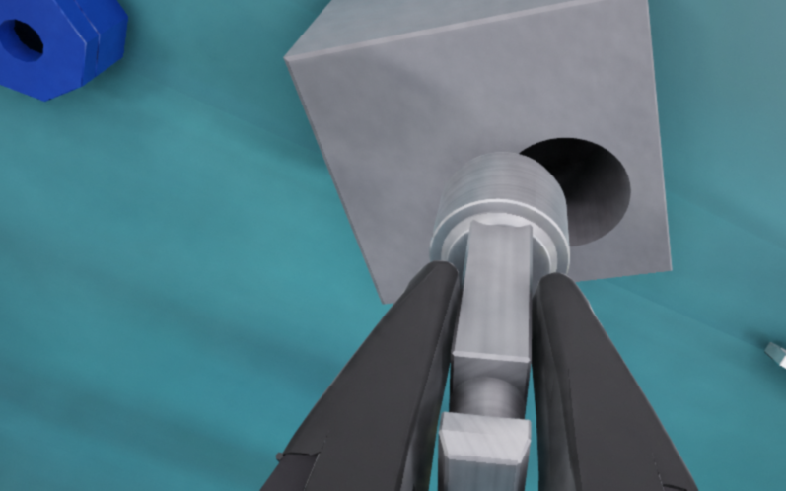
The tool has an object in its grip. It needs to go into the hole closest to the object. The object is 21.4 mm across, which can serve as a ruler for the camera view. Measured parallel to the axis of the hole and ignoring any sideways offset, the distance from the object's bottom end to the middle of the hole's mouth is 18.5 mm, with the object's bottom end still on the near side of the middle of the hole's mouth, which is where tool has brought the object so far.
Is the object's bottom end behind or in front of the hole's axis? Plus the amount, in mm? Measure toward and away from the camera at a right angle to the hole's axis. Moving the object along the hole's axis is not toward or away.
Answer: In front, 11.3 mm
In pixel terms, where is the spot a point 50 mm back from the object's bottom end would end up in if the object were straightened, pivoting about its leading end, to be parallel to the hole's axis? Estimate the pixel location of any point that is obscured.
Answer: (484, 461)
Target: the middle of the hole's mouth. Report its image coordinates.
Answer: (563, 195)
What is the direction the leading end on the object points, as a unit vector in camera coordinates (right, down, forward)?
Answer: [0.08, -0.50, 0.86]
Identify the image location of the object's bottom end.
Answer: (503, 200)
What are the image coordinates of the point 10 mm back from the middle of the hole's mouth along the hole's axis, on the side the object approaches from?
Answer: (565, 224)
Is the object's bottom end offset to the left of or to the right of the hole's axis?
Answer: Left
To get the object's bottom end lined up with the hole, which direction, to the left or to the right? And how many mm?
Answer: Right, 11.2 mm
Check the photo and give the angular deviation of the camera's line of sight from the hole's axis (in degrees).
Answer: 34°
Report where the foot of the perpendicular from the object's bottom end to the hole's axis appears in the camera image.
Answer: (567, 252)
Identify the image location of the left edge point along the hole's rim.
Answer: (497, 195)
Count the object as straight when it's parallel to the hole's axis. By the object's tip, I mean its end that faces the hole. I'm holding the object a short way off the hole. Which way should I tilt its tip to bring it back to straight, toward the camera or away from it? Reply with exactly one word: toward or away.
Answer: toward
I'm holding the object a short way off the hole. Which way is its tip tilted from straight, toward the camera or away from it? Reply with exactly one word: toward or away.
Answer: away
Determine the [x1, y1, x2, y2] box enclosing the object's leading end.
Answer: [445, 149, 562, 248]
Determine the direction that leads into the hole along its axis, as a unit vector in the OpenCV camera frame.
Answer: [0.08, -0.53, 0.84]
